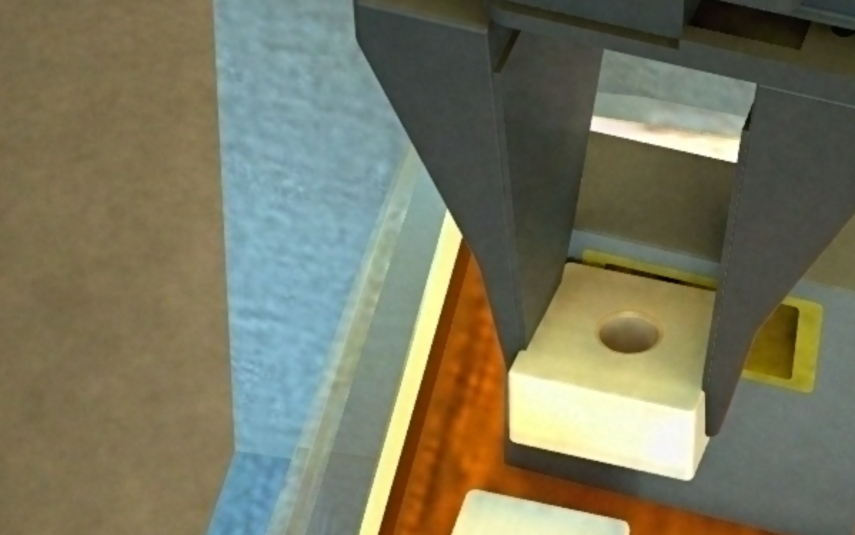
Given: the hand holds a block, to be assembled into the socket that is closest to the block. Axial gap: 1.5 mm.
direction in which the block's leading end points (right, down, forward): [0.31, -0.60, 0.74]
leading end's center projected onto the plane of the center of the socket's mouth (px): (656, 306)

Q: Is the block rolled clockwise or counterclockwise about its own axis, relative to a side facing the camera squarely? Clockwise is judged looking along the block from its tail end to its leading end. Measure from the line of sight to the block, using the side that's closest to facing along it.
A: counterclockwise
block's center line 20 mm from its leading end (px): (618, 388)
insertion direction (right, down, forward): [0.31, -0.67, 0.68]

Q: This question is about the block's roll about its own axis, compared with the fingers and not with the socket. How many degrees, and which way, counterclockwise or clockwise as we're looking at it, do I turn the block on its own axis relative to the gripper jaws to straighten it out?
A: 3 degrees clockwise

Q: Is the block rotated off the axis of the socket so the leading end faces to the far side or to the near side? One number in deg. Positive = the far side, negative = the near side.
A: 5
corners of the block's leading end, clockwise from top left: (565, 259), (745, 295), (741, 365), (565, 328)
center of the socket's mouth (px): (698, 321)
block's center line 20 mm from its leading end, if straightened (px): (618, 396)

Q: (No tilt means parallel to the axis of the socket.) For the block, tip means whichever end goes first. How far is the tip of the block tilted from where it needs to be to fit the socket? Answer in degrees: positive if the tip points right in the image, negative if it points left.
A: +2°

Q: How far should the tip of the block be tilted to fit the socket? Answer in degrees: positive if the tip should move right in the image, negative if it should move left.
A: -2°
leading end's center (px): (653, 312)

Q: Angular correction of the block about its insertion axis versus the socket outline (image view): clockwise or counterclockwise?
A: clockwise

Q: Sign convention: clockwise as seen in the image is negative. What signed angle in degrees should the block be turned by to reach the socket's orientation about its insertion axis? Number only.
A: -3

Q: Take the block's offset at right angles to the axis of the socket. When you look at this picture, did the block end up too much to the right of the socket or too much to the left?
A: left

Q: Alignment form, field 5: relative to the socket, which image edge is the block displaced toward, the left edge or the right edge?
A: Left edge
